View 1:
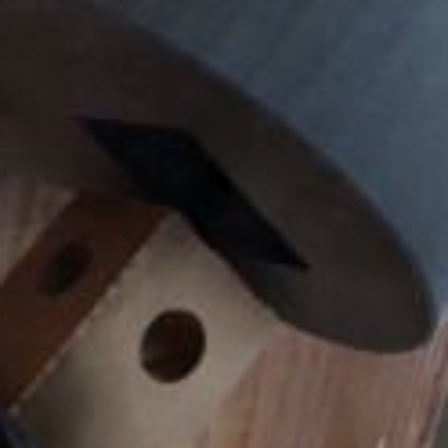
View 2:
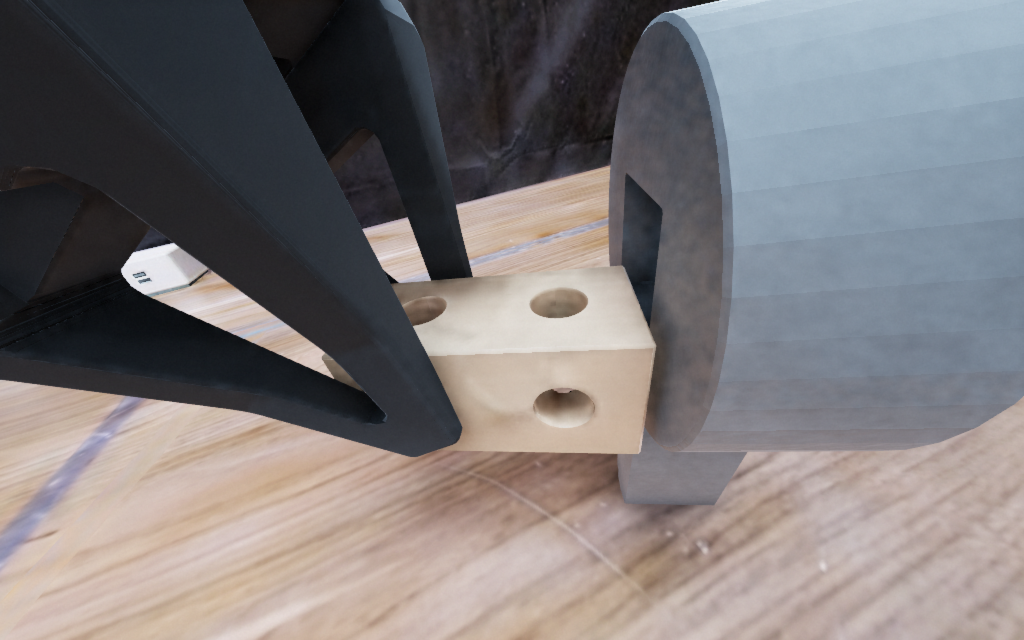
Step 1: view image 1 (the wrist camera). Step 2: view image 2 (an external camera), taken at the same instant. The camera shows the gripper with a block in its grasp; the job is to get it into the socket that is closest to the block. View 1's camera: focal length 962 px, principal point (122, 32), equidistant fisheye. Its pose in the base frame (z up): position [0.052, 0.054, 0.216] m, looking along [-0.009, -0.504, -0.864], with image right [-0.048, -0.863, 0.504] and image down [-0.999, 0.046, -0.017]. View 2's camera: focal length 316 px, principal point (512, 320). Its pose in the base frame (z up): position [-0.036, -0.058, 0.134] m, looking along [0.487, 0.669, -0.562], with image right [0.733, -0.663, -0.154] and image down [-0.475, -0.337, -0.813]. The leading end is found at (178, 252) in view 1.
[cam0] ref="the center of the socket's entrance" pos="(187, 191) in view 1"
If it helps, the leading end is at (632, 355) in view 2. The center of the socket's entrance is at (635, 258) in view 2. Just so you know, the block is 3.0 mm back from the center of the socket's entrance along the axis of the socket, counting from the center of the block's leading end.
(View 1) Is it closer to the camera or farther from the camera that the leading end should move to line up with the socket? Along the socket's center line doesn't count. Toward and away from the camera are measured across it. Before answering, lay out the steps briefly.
View 1: leading end at (178, 252), socket at (187, 191)
View 2: leading end at (632, 355), socket at (635, 258)
Let g be the gap along the axis, d the offset away from view 1's camera, and s the offset to the right in view 1
s ≈ 4.6 mm
In view 1 it looks 9.0 mm out along the axis: 0.96 g + 0.28 d = 9.0
In view 2 it looks 20.9 mm across the axis (down is positive): 0.99 d - 0.11 s = 20.9
Solving: g = 3.1 mm, d = 21.6 mm
Answer: closer
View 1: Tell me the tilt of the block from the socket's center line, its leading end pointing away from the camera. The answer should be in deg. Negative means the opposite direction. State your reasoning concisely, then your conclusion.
If it were straight, the block would be seen about 77° from end-on
It's seen about 76° from end-on
Its back end leans 77 - 76 = 1° closer to the camera, so its leading end points farther from the camera
Answer: 1
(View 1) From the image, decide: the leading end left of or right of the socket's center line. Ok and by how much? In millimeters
4.6 mm right
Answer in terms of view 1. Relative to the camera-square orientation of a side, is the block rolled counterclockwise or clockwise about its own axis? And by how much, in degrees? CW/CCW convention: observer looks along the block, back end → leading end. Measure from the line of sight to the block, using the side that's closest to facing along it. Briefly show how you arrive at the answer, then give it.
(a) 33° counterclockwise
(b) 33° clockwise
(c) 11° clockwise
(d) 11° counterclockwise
Across its leading end, its midline runs from (124, 195) to (228, 304)
Square to the camera, that would run from (108, 199) to (248, 305)
So it's rolled about 33° clockwise
Answer: b
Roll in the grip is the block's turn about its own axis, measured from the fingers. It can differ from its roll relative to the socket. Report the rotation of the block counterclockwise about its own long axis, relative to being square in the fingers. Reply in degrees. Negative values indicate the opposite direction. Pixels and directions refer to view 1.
-1
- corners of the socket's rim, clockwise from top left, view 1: (70, 114), (186, 129), (314, 273), (189, 238)
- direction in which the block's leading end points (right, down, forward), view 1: [0.61, -0.70, 0.38]
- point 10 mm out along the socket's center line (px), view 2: (591, 262)
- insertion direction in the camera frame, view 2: [0.98, -0.07, -0.16]
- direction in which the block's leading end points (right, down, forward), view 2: [0.98, -0.05, -0.17]
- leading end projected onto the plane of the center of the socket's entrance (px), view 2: (646, 354)
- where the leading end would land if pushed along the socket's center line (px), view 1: (189, 238)
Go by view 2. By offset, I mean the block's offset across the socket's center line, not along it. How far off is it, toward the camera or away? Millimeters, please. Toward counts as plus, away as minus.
+4.0 mm
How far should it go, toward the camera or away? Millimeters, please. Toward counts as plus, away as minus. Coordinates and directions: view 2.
-4.0 mm
